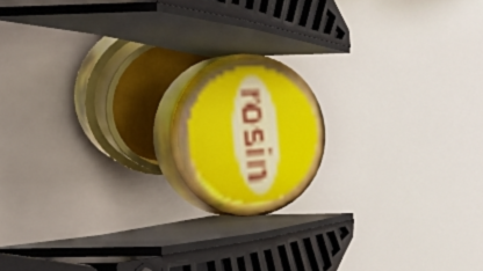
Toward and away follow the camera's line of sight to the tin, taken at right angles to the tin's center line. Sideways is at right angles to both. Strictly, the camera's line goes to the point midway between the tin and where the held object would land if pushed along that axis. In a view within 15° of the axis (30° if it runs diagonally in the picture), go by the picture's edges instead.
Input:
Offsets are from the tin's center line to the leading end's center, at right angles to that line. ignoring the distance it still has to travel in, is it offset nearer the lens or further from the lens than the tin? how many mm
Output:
further from the lens, 7.2 mm

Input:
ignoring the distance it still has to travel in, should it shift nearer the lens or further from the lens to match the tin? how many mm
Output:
nearer the lens, 7.2 mm

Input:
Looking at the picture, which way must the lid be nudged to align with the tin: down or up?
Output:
Up

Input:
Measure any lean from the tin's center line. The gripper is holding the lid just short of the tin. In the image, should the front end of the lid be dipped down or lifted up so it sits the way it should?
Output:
up

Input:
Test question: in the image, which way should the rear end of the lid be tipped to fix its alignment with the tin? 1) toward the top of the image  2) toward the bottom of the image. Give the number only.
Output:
2
